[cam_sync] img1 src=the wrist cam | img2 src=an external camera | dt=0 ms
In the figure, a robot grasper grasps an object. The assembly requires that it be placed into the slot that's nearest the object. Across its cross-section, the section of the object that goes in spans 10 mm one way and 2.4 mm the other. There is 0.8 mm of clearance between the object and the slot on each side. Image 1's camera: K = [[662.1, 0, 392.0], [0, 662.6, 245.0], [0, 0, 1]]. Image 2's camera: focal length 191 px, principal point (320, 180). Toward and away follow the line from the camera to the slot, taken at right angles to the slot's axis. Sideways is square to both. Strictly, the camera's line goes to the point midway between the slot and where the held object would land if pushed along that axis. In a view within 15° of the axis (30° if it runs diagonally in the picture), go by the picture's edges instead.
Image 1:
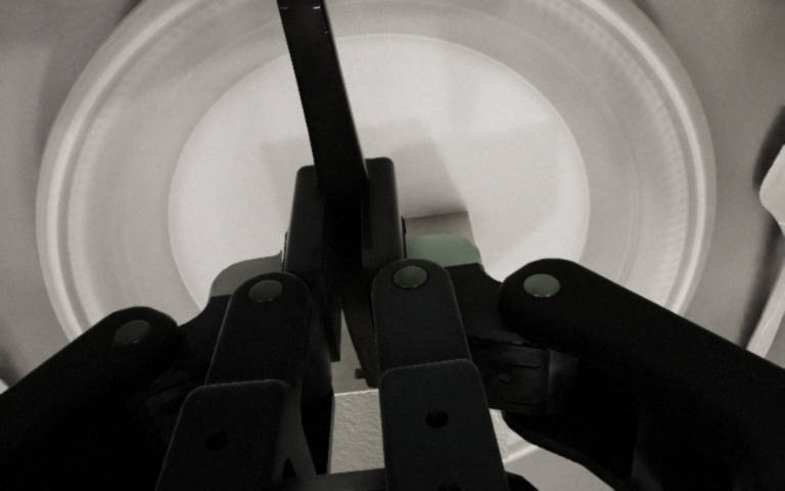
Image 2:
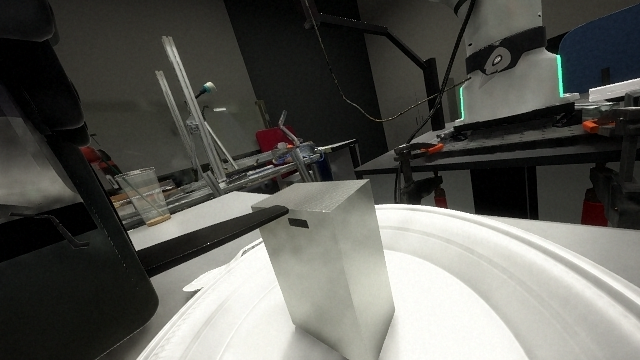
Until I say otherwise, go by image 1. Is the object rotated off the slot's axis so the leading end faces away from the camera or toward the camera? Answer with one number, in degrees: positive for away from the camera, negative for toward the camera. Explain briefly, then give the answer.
If it were straight, the object would be seen about 43° from end-on
It's seen about 35° from end-on
Its back end leans 43 - 35 = 8° toward the camera, so its leading end points away from the camera
=> +8
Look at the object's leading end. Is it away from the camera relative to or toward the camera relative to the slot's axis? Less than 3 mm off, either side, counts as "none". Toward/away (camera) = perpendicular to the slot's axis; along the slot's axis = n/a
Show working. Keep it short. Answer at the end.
Image 1: leading end at (383, 387), slot at (375, 371)
Image 2: leading end at (284, 208), slot at (297, 222)
Let g be the gap along the axis, d the offset away from image 1's camera, and s the offset to the right in image 1
s ≈ 1.1 mm
In image 1 it looks -4.2 mm out along the axis: 0.7 g + 0.71 d = -4.2
In image 2 it looks -8.1 mm across the axis (down is positive): 0.93 d - 0.36 s = -8.1
Solving: g = 2.4 mm, d = -8.3 mm
=> toward
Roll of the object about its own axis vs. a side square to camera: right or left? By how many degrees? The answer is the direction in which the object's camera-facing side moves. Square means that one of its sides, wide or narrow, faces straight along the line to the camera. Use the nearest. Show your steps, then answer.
Across its leading end, its midline runs from (368, 386) to (397, 387)
Square to the camera, that would run from (368, 390) to (397, 383)
So it's rolled about 19° left
=> left, 19°
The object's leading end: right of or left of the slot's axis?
right
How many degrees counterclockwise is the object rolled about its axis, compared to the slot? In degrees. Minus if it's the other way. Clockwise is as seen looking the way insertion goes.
-10
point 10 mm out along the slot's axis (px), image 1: (370, 345)
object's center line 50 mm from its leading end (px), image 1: (352, 248)
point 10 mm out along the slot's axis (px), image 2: (280, 235)
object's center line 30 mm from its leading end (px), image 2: (206, 239)
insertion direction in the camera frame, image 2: [0.59, -0.33, 0.74]
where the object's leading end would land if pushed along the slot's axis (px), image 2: (288, 205)
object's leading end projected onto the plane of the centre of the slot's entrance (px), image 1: (384, 393)
